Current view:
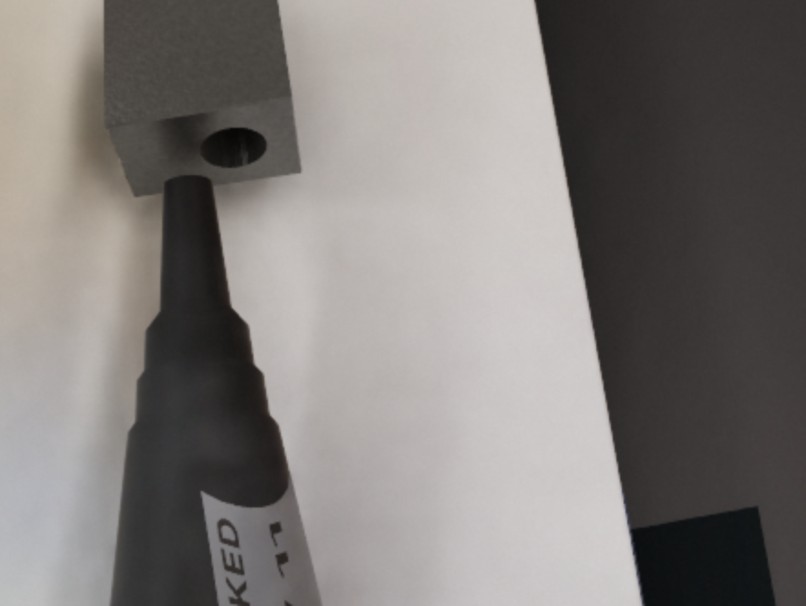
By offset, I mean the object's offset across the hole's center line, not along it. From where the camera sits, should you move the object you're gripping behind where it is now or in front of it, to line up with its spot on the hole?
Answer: In front
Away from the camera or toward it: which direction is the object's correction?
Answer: Toward the camera.
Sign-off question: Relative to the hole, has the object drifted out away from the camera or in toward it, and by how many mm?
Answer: Out away from the camera, 2.8 mm
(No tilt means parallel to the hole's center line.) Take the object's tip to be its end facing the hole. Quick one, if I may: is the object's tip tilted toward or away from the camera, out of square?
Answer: Toward
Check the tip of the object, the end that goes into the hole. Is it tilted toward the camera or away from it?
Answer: Toward the camera
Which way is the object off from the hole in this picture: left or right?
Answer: left
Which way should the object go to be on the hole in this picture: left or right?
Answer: right
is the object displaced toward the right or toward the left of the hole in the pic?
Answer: toward the left
